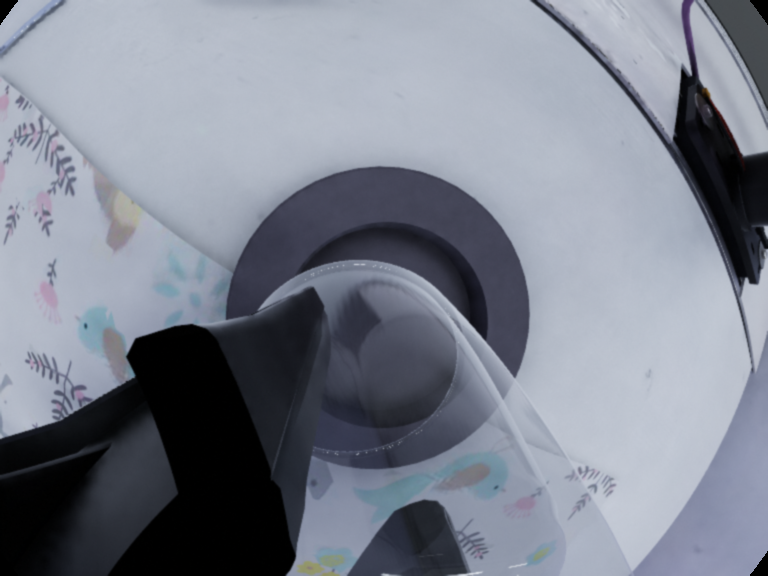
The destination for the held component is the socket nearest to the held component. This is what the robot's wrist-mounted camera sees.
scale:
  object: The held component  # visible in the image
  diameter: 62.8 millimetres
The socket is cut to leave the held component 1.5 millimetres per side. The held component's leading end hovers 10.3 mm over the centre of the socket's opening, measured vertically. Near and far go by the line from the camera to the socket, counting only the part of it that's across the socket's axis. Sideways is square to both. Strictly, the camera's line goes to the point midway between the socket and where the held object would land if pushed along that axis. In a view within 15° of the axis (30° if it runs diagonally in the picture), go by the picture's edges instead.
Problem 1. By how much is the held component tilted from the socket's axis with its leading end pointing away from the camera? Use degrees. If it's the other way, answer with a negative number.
-11

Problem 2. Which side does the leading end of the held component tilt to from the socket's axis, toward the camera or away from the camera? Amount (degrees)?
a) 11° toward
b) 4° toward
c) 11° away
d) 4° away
a

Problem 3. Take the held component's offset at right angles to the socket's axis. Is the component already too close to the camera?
No
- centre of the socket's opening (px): (389, 331)
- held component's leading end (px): (356, 373)
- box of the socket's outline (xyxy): [280, 221, 487, 427]
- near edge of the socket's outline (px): (342, 231)
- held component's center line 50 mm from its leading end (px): (402, 533)
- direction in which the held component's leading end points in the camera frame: [-0.21, -0.26, 0.94]
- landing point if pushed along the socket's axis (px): (353, 362)
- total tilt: 12°
